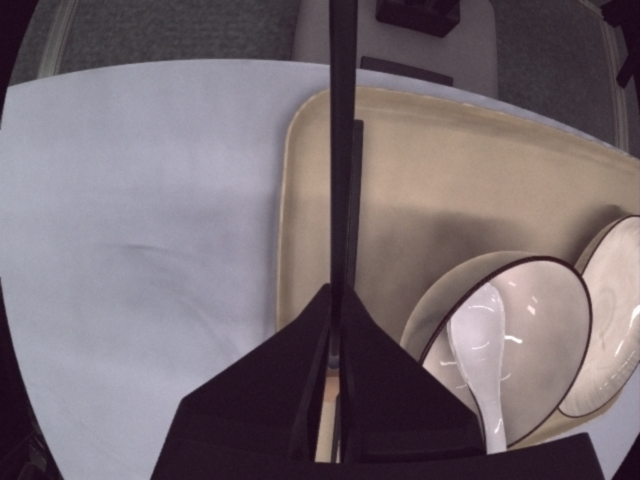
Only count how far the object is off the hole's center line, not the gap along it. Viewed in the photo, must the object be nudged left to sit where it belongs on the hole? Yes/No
No
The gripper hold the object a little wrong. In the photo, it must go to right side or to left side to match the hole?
Right side
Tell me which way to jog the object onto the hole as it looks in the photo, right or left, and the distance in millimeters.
Right, 1 millimeter
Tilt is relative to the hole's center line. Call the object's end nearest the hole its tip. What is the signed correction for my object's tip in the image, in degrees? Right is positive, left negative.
-7°
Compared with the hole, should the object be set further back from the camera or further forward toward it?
Further back
